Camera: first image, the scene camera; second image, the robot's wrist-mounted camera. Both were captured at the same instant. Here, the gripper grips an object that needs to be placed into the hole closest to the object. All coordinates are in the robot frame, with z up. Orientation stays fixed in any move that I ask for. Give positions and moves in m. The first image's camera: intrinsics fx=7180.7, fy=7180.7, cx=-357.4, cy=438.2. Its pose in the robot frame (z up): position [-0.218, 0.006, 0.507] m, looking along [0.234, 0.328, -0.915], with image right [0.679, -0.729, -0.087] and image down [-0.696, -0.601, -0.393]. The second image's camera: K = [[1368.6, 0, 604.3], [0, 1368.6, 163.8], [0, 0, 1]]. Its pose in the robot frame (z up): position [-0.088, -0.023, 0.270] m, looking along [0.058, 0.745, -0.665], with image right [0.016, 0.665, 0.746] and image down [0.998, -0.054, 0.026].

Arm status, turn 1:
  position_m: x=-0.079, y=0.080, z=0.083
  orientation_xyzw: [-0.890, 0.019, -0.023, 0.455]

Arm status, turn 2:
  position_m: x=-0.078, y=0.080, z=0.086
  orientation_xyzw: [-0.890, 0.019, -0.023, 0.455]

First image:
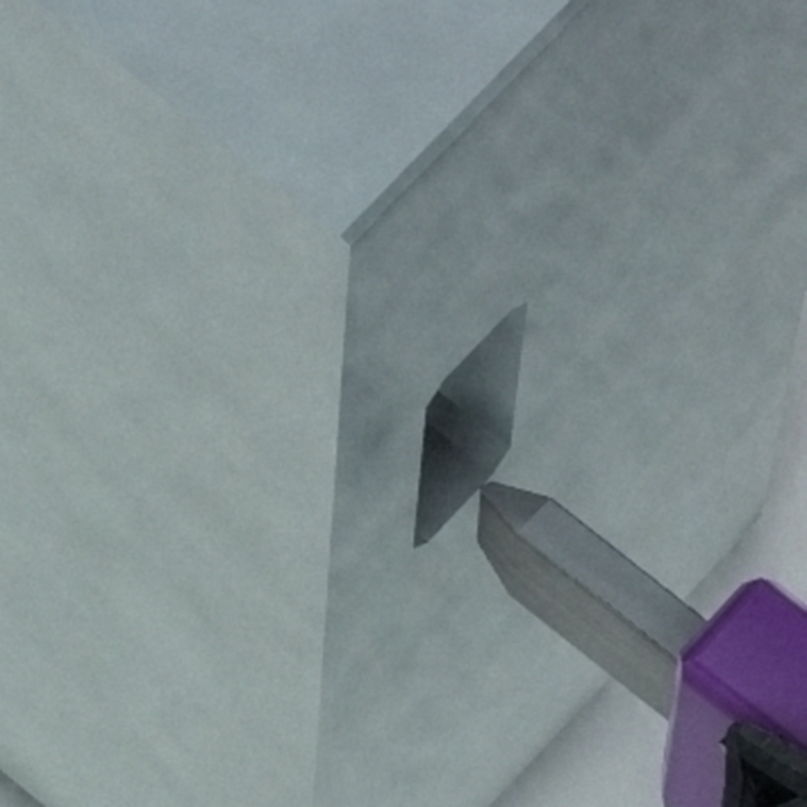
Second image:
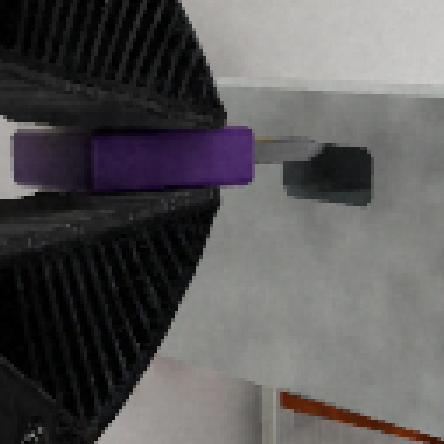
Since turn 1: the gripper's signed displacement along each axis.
x=0.001, y=0.000, z=0.003
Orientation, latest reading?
[-0.890, 0.019, -0.023, 0.455]
